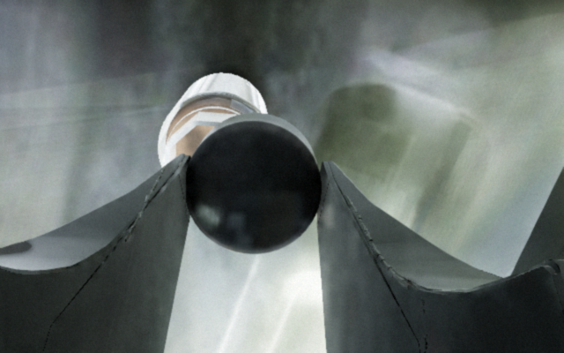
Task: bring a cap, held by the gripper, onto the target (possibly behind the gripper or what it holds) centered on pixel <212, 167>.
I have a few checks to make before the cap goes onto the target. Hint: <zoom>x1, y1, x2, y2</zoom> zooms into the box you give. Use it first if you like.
<zoom>80, 10, 420, 350</zoom>
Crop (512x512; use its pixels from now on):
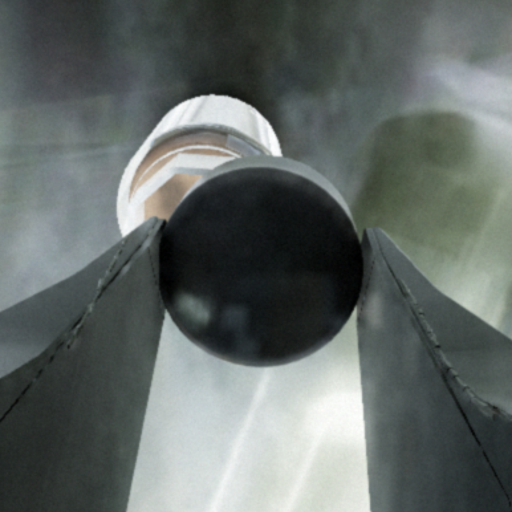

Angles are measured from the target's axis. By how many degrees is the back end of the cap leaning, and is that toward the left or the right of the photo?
4°, toward the left.

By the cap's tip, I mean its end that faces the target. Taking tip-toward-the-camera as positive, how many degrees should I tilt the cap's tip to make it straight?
4 degrees

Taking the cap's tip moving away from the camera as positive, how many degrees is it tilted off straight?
4°

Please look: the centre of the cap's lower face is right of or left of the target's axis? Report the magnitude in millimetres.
Right, 12.9 mm

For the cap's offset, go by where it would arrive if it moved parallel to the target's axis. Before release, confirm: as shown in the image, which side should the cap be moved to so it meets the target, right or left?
Left

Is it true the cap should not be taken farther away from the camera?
No

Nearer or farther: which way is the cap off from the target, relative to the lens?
Nearer
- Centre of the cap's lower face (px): [263, 248]
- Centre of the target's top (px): [199, 237]
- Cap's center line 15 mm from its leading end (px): [260, 266]
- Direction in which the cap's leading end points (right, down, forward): [-0.01, -0.22, 0.97]
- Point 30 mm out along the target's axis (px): [191, 285]
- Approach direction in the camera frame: [-0.07, -0.29, 0.95]
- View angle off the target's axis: 16°
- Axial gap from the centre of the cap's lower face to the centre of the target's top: 8.5 mm
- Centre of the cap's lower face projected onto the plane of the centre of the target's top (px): [262, 236]
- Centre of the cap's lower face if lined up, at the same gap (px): [197, 249]
